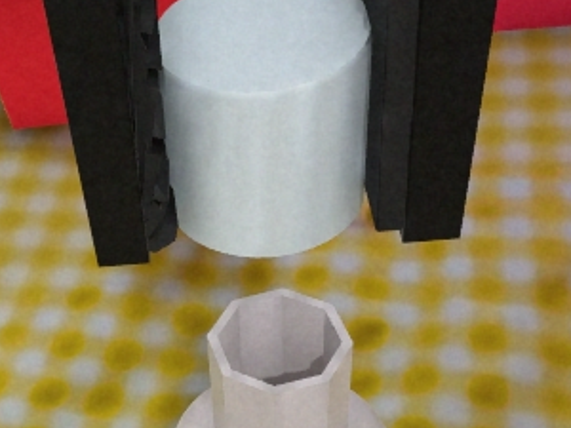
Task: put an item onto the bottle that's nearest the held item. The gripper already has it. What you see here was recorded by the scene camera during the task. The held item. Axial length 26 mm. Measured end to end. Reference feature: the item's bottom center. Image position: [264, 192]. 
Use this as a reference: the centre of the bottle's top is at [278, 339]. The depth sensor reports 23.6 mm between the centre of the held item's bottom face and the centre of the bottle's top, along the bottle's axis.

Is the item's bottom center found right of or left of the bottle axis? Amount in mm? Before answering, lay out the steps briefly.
Bottom at [264, 192], bottle at [278, 339]
Gap along the axis ≈ 23.6 mm
Pushed straight on, it lands at [265, 311]
Its miss has a component of 12.7 px left
Scale that way ≈ 6.96 px/mm
Offset = 12.7 / 6.96 = 1.8 mm
=> 1.8 mm left

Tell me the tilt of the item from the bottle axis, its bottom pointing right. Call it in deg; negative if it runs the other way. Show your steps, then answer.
Bottom at [264, 192]
20 mm back along its center line: [260, 68]
If it were straight, that would be at [262, 68]
The difference has a component of 2.5 px left
At about 8.47 px/mm, that's 2.5 / 8.47 = 0.3 mm
Its rear end leans asin(0.3 / 20) = 1° that way, so its bottom points right
=> 1

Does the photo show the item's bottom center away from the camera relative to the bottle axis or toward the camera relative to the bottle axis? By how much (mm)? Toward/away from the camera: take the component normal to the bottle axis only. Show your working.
Bottom at [264, 192], bottle at [278, 339]
Gap along the axis ≈ 23.6 mm
Pushed straight on, it lands at [265, 311]
Its miss has a component of 28.1 px away from the camera
Scale that way ≈ 5.0 px/mm
Offset = 28.1 / 5.0 = 5.6 mm
=> 5.6 mm away
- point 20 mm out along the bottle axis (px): [278, 240]
